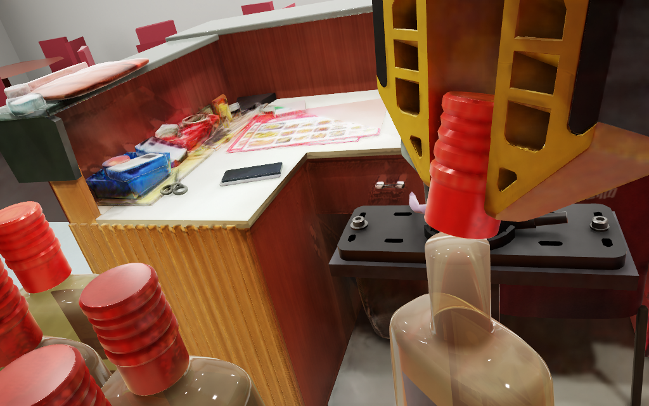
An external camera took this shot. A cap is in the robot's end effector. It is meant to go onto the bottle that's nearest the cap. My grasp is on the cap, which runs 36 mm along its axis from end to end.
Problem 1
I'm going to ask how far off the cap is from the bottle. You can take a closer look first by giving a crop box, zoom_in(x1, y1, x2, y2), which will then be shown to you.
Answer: zoom_in(339, 10, 649, 320)
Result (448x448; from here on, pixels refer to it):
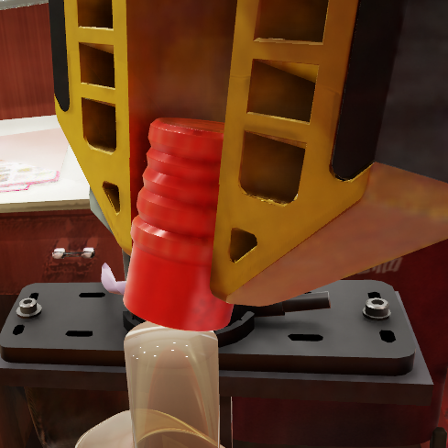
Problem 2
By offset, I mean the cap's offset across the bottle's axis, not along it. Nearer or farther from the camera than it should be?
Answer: farther
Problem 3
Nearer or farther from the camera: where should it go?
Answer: nearer
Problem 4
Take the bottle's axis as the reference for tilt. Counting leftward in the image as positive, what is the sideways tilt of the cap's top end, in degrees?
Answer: -14°
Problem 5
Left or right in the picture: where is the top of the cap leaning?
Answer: Right
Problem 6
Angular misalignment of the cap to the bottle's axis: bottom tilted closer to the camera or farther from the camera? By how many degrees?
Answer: Closer, 12°
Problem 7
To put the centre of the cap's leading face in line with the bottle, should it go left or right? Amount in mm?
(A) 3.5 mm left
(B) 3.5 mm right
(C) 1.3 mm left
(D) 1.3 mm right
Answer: C
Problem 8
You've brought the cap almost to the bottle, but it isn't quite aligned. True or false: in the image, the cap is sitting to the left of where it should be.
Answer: False
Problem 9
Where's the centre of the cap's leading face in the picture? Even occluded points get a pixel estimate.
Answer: (175, 311)
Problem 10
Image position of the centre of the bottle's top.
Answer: (169, 341)
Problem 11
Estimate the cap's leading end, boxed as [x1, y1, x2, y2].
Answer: [122, 292, 229, 333]
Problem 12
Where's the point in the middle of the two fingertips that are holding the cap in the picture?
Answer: (192, 280)
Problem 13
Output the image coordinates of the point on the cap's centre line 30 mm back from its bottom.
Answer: (206, 161)
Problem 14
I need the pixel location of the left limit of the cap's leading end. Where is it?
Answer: (122, 302)
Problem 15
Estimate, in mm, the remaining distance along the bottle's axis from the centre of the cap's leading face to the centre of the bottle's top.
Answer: 6.3 mm
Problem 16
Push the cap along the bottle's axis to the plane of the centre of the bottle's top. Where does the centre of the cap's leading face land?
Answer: (176, 337)
